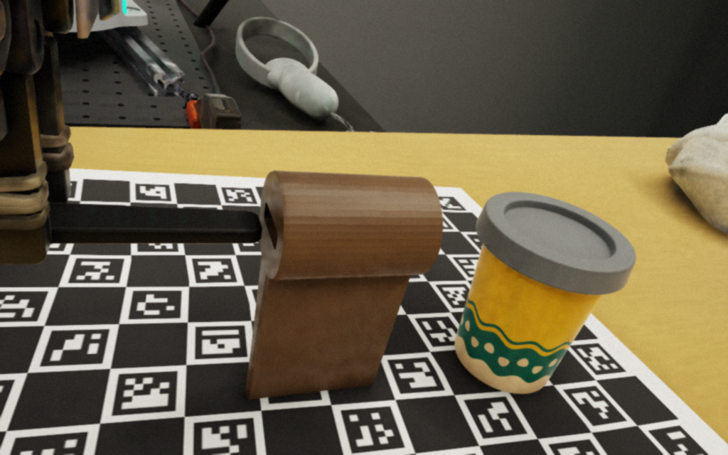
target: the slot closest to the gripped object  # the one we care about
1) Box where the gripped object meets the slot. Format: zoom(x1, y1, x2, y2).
zoom(30, 100, 290, 360)
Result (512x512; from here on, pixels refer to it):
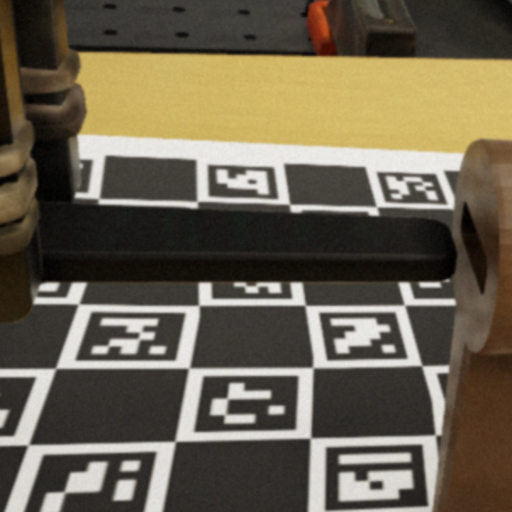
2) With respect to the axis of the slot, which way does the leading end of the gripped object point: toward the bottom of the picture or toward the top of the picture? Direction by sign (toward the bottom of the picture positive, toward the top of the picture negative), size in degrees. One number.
+1
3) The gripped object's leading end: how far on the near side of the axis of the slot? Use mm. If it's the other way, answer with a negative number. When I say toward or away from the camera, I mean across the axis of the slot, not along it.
-4.9
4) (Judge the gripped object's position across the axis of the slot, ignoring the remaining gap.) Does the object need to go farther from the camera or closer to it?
Closer to the camera, by 4.9 mm.
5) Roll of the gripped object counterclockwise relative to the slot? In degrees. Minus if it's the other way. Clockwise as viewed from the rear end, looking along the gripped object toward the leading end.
+7
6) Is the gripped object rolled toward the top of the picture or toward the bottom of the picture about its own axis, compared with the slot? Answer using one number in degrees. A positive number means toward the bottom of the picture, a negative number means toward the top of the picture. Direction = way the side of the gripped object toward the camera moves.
-7
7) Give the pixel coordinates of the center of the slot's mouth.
(473, 246)
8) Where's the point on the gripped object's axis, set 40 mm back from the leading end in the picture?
(98, 241)
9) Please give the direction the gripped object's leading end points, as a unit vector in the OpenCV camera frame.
[0.92, 0.02, 0.39]
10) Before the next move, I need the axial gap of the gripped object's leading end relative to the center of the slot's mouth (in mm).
1.4 mm
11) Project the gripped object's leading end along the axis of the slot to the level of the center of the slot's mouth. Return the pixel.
(464, 249)
